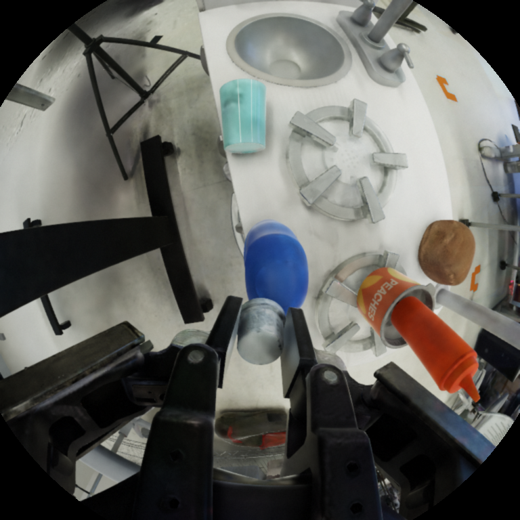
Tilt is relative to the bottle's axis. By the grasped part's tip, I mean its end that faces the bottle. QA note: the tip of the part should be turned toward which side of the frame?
Left

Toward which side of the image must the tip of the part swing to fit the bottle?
Left

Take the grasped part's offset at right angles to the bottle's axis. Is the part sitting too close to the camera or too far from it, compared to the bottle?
Too far

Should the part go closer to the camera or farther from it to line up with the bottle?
Closer

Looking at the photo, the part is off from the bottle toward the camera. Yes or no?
No

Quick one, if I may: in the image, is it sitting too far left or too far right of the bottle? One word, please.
left
